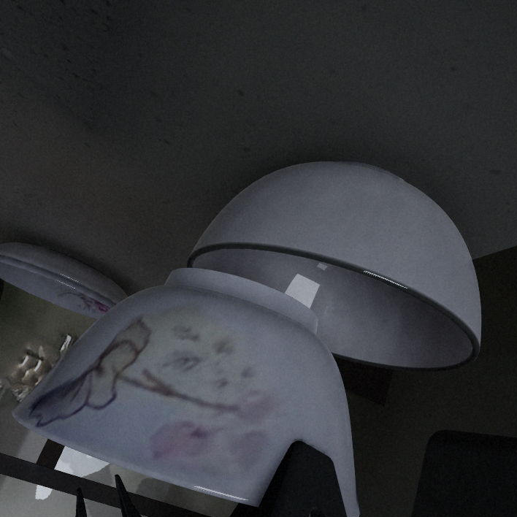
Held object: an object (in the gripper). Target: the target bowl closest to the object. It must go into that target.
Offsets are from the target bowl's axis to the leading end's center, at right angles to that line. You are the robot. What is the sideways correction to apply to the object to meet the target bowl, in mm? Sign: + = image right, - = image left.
+30.7 mm
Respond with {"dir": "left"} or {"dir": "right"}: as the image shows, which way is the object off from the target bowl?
{"dir": "left"}
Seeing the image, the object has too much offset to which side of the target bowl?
The left
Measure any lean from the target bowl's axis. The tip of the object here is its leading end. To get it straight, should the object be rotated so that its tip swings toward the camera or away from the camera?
Away from the camera
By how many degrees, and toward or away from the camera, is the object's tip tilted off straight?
2 degrees, toward the camera.
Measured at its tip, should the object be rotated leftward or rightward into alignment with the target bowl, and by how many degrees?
Rightward, 2°
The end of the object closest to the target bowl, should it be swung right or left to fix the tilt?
It should be swung right.
